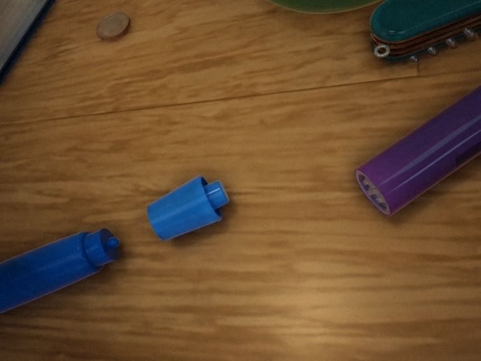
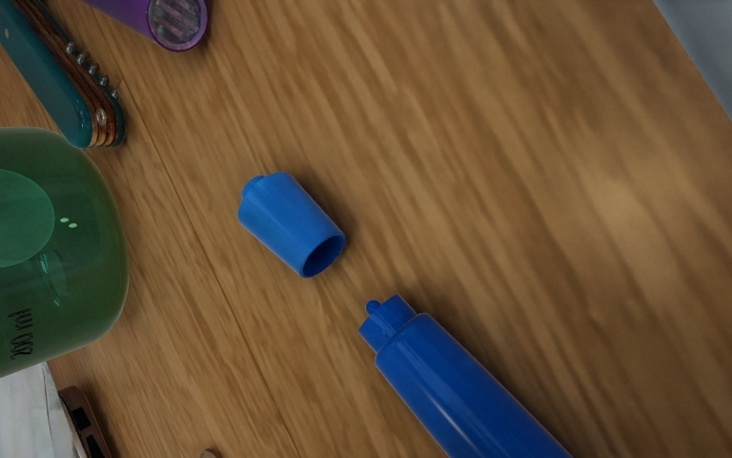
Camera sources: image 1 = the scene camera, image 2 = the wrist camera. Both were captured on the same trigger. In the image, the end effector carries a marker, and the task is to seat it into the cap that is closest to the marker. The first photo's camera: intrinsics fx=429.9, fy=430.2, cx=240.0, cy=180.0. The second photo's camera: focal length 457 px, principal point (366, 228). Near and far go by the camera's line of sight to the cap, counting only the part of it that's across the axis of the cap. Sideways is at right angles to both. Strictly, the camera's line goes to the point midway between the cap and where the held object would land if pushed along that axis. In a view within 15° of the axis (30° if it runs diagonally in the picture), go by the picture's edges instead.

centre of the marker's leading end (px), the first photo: (118, 240)
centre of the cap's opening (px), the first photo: (156, 223)
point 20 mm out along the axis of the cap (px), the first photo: (108, 246)
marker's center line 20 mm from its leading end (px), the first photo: (70, 259)
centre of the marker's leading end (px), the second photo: (368, 301)
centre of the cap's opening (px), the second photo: (323, 256)
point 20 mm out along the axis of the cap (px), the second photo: (382, 314)
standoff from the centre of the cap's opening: 16 mm
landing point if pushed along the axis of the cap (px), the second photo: (322, 257)
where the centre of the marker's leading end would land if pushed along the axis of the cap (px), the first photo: (156, 222)

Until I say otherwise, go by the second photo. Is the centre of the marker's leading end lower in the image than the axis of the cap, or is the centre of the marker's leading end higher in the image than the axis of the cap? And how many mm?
0 mm

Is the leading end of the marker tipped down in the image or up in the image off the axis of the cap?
up

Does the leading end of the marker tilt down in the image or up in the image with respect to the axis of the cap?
up
